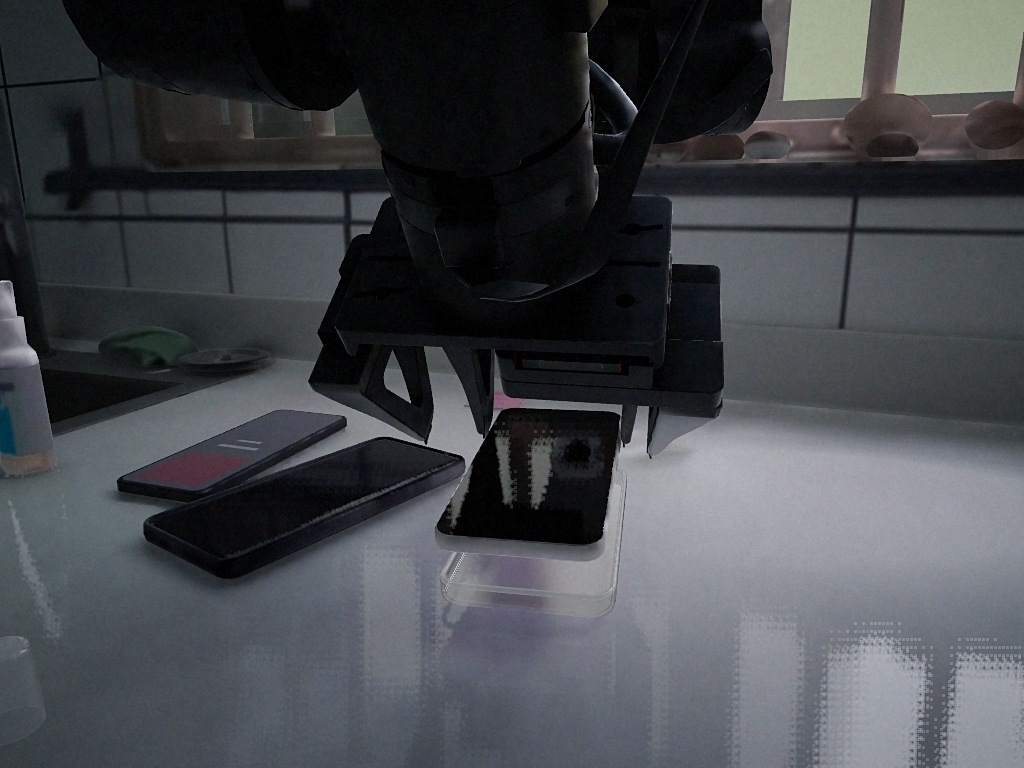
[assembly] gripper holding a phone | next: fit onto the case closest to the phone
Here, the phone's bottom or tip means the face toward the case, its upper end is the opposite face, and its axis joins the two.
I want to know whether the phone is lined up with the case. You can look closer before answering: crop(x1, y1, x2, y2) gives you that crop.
crop(290, 358, 700, 768)
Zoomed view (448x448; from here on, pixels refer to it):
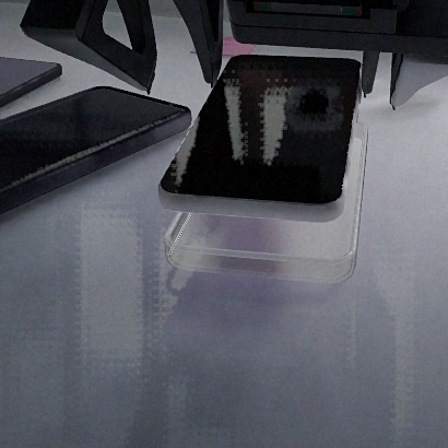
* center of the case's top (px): (281, 170)
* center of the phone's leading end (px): (275, 132)
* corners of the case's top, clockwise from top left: (232, 110), (369, 118), (356, 263), (155, 245)
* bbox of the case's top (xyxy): [155, 110, 369, 263]
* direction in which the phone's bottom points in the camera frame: [0.03, 0.94, 0.33]
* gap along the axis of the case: 0.0204 m
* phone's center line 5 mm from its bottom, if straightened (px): (276, 121)
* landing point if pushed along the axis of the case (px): (275, 174)

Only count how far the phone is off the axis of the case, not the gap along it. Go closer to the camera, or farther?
Farther.

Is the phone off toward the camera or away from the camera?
toward the camera

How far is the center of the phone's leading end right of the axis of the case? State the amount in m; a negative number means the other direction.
-0.0026

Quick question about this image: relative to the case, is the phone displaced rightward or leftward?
It's displaced leftward.

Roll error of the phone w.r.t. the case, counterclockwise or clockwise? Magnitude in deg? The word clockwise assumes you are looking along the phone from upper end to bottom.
clockwise, 1 deg

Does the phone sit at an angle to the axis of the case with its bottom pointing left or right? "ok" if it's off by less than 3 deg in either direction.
ok

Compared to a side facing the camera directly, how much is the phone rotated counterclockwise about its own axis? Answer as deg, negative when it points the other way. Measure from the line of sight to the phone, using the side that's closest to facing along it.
-9

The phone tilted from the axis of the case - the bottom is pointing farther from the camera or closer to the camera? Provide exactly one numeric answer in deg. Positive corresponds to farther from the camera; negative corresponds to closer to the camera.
5
